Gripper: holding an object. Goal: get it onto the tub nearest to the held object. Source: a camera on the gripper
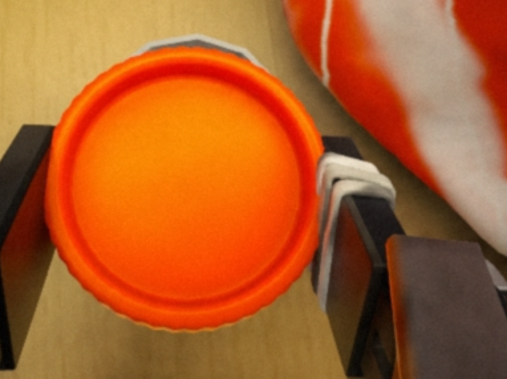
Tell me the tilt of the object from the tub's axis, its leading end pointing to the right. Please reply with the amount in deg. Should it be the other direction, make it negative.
-0.7
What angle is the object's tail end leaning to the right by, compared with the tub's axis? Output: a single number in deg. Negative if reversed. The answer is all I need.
+0.7
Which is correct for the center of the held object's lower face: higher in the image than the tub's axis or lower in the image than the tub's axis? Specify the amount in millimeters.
Lower, 17.2 mm
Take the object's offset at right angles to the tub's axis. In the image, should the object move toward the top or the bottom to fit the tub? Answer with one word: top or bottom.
top
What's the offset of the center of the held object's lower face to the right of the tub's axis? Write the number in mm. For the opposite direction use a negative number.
-1.2
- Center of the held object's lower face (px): (186, 188)
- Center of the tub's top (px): (191, 125)
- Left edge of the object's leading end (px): (49, 187)
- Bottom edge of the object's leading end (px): (185, 333)
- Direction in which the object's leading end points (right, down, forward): [-0.04, 0.33, 0.94]
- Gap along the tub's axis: 14.3 mm
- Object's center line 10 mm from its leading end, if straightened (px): (186, 176)
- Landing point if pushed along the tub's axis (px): (185, 201)
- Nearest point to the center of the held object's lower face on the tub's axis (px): (193, 103)
